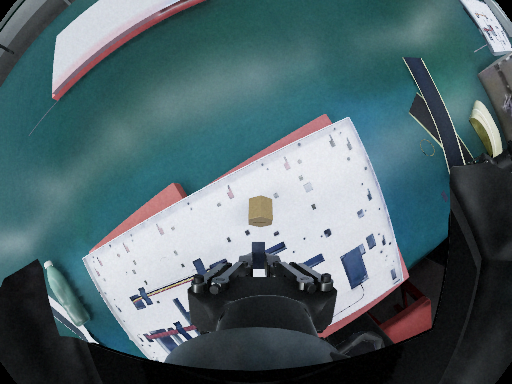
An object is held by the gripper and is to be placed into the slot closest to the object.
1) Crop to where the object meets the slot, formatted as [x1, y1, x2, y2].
[190, 200, 290, 300]
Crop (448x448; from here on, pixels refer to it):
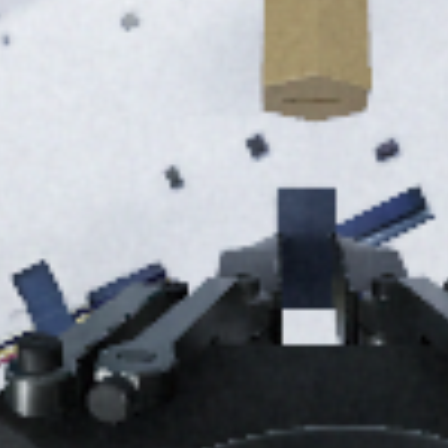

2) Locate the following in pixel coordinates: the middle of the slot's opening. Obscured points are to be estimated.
x=315, y=100

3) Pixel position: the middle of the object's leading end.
x=306, y=186

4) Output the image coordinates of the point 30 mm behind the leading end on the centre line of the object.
x=305, y=303

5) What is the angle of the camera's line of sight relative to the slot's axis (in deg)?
67 degrees

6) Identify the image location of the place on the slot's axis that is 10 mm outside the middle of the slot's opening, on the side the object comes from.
x=315, y=135

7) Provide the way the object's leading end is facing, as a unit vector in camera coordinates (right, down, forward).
[0.01, -0.89, 0.45]

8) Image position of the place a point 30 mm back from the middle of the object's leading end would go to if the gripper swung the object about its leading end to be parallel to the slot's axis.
x=305, y=301

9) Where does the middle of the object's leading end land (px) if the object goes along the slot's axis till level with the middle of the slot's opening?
x=306, y=97

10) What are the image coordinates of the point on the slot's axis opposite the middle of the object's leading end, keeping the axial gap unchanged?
x=314, y=189

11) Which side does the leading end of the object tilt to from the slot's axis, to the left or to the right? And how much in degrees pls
0 degrees

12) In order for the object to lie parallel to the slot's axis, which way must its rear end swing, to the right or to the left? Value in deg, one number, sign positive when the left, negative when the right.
0

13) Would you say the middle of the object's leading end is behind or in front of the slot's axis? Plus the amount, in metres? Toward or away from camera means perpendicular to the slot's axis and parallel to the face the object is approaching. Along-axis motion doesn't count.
Unclear from this view: somewhere between 0.0060 m in front and 0.0070 m behind. A closer look or another angle would help.

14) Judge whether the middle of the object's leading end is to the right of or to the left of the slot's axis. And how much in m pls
Left, 0.0022 m

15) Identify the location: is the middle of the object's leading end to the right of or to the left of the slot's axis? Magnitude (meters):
Left, 0.0022 m
